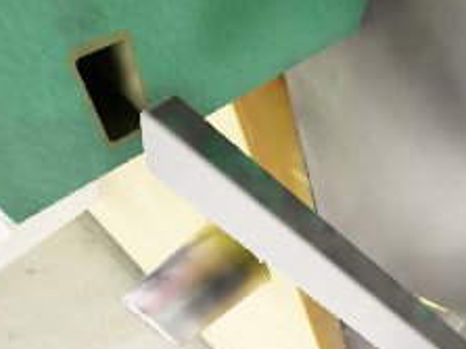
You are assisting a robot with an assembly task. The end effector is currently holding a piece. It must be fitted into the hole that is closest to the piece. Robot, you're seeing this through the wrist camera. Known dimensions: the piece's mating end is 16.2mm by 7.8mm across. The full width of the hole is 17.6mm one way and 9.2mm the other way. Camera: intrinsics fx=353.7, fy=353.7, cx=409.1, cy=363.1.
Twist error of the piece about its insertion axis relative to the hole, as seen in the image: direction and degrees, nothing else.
clockwise 6°
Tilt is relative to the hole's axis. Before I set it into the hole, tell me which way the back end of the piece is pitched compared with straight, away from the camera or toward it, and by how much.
Away from the camera by 3°
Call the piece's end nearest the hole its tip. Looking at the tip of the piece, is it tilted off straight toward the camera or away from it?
Toward
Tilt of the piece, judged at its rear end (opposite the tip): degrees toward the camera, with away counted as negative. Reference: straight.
-3°
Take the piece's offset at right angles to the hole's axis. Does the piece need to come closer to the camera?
Yes.
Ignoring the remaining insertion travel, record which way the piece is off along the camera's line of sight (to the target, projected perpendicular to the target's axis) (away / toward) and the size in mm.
Away, 1.6 mm
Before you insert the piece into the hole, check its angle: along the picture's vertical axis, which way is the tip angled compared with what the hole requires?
Down
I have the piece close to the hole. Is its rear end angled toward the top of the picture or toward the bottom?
Top
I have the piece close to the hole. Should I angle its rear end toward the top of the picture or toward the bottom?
Bottom
